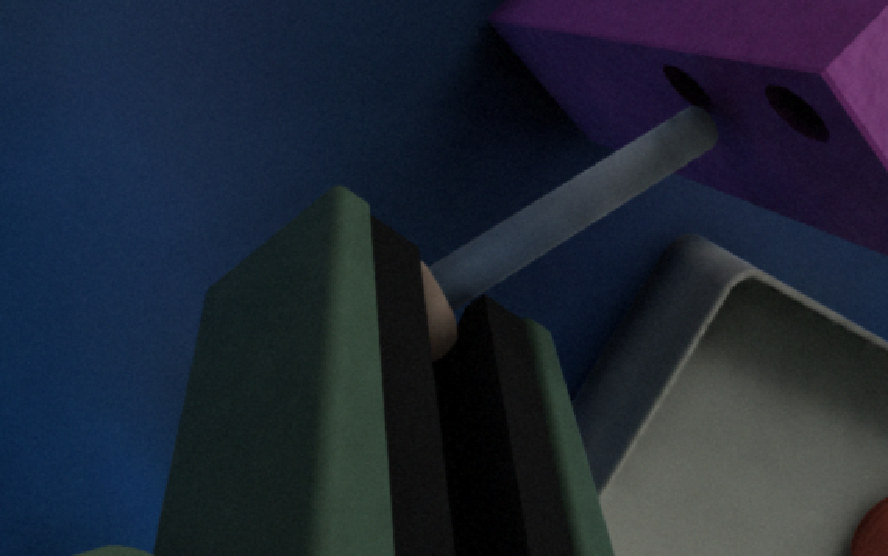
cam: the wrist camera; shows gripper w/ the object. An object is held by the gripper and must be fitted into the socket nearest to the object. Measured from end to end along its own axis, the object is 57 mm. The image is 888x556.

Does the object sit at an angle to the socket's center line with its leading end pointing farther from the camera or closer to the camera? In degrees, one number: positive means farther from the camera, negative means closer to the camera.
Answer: 9
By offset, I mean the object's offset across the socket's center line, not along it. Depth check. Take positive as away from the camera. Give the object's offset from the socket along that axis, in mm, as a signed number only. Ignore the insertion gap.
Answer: -1
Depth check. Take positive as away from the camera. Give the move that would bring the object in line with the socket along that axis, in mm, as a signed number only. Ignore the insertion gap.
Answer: +1
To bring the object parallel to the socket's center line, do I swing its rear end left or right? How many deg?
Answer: 14° right
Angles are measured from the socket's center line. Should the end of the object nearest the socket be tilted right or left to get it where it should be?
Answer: left
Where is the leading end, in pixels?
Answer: (707, 123)
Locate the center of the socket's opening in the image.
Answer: (688, 88)
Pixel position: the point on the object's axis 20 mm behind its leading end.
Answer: (577, 201)
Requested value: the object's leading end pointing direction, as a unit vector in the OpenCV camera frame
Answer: [0.85, -0.51, 0.17]
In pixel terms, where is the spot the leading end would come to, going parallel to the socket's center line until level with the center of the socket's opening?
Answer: (717, 113)
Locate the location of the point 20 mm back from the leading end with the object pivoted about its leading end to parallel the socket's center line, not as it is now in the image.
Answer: (597, 234)
